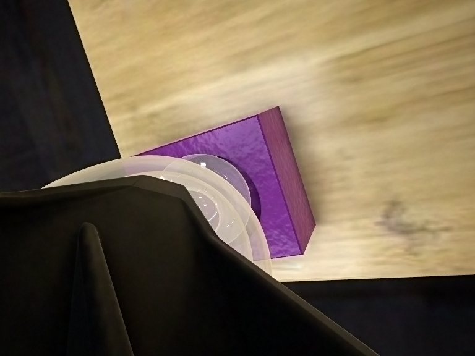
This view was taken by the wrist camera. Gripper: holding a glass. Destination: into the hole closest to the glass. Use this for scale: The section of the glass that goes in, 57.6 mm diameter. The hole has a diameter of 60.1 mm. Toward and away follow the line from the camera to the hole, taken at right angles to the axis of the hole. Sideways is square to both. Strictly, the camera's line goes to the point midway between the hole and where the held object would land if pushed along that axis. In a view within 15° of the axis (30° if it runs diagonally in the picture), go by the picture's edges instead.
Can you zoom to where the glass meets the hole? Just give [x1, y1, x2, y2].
[120, 100, 290, 270]
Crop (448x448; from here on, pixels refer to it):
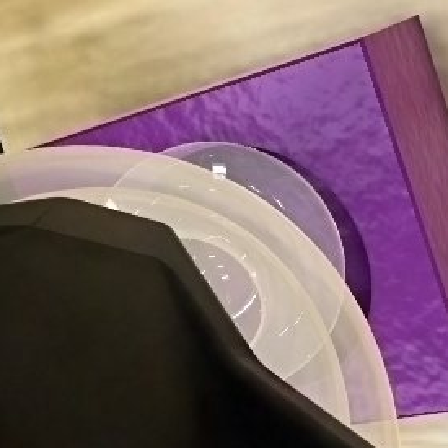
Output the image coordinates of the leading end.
x=217, y=268
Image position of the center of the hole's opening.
x=247, y=271
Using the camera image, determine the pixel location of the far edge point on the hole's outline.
x=166, y=334
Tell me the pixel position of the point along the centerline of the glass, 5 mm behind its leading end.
x=212, y=275
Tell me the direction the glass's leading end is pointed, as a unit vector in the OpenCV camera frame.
[0.11, -0.23, 0.97]
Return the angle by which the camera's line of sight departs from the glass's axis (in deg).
21°
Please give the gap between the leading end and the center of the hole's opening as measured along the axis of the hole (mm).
8.5 mm
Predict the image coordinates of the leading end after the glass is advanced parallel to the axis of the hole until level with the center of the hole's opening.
x=233, y=255
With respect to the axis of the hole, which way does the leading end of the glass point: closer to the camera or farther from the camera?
farther
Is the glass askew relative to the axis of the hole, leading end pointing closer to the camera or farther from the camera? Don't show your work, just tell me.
farther
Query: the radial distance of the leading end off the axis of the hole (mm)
4.9 mm
